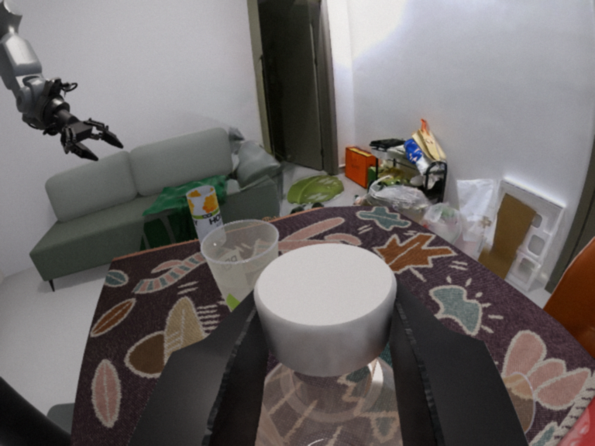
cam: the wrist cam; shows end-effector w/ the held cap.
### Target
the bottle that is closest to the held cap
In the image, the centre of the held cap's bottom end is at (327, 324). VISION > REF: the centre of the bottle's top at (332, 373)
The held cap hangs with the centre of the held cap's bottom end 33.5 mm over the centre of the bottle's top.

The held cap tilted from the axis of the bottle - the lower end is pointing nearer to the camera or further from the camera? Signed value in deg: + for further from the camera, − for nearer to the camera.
-4
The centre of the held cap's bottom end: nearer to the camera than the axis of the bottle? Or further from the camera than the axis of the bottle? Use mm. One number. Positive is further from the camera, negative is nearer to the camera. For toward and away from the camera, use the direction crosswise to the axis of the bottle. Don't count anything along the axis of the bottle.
-3.9
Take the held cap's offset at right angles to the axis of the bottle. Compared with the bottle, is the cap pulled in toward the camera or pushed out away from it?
Pulled in
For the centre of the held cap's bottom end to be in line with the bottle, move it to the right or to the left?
right
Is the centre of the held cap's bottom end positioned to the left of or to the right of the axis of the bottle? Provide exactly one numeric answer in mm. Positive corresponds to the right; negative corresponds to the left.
-1.4
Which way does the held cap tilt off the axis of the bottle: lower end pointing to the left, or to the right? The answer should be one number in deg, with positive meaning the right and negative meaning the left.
+2
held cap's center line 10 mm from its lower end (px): (325, 295)
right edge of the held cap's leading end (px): (390, 319)
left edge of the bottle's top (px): (280, 373)
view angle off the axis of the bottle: 29 deg
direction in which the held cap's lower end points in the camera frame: [0.11, 0.90, 0.42]
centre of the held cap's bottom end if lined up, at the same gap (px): (332, 313)
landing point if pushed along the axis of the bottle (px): (328, 383)
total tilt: 4 deg
